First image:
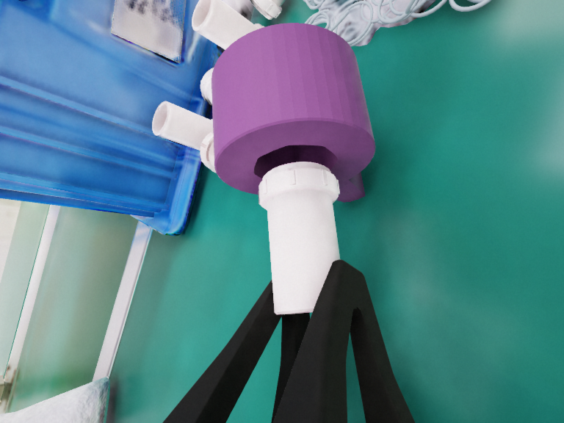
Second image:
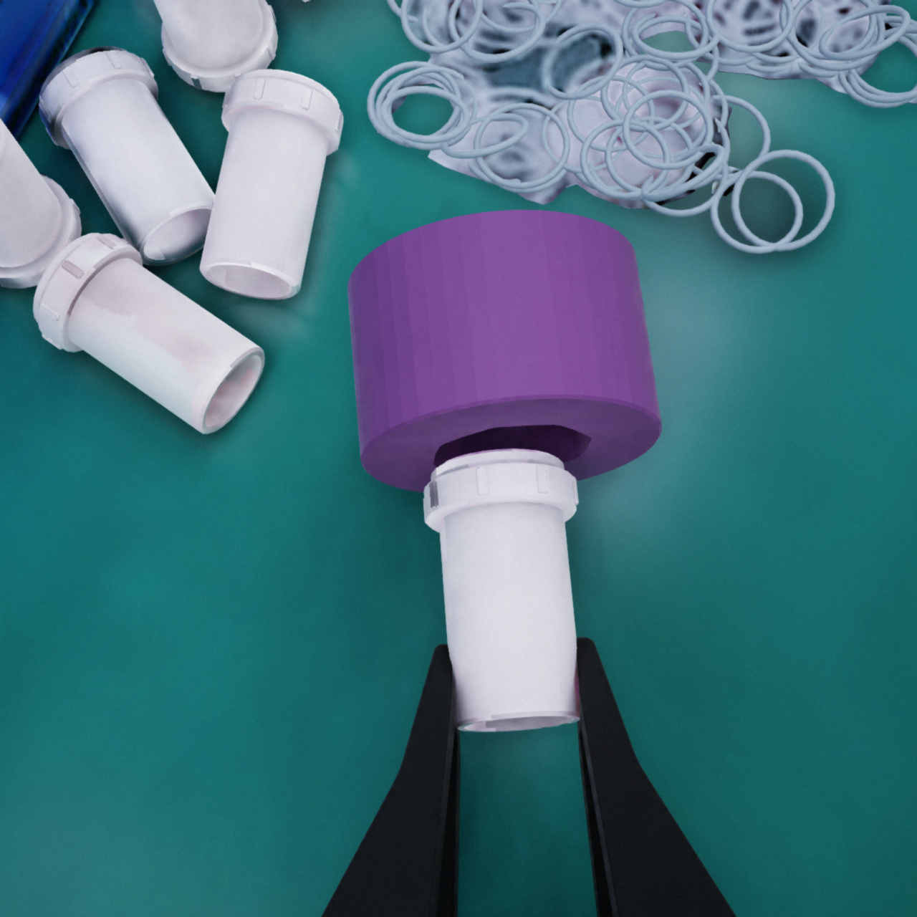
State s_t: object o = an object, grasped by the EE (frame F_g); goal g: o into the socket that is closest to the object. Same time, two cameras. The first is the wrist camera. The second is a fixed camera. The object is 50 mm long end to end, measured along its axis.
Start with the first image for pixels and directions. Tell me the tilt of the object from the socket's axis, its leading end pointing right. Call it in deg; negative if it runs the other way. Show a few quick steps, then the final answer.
Leading end at (296, 176)
50 mm back along its center line: (310, 310)
If it were straight, that would be at (313, 310)
The difference has a component of 2.9 px left
At about 2.94 px/mm, that's 2.9 / 2.94 = 1.0 mm
Its back end leans asin(1.0 / 50) = 1° that way, so its leading end points right
Answer: 1
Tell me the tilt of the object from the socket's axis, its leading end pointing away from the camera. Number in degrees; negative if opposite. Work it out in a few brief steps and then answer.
If it were straight, the object would be seen about 65° from end-on
It's seen about 66° from end-on
Its back end leans 66 - 65 = 1° farther from the camera, so its leading end points closer to the camera
Answer: -1
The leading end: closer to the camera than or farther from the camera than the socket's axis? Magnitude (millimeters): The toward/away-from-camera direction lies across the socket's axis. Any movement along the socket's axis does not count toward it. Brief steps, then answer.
The first image: leading end at (296, 176), socket at (295, 166)
The second image: leading end at (497, 468), socket at (511, 451)
Let g be the gap along the axis, d the offset away from the first image's camera, and s the offset to the right in the first image
s ≈ 0.0 mm
In the first image it looks 4.0 mm out along the axis: 0.9 g + 0.44 d = 4.0
In the second image it looks -3.3 mm across the axis (right is positive): -0.64 d + 0.77 s = -3.3
Solving: g = 1.9 mm, d = 5.2 mm
Answer: 5.2 mm farther
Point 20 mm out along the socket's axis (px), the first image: (301, 216)
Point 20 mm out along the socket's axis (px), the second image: (522, 550)
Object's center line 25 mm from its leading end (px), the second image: (507, 591)
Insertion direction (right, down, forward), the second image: [-0.10, -0.95, 0.30]
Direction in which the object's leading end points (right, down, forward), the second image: [-0.07, -0.95, 0.31]
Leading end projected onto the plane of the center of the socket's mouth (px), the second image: (496, 459)
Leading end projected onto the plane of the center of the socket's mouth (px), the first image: (296, 172)
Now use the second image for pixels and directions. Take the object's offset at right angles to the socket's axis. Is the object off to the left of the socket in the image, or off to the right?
It's off to the left.
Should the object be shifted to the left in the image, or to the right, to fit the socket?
It should be shifted to the right.
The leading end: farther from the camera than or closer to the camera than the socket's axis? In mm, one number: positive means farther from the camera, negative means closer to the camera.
4.0
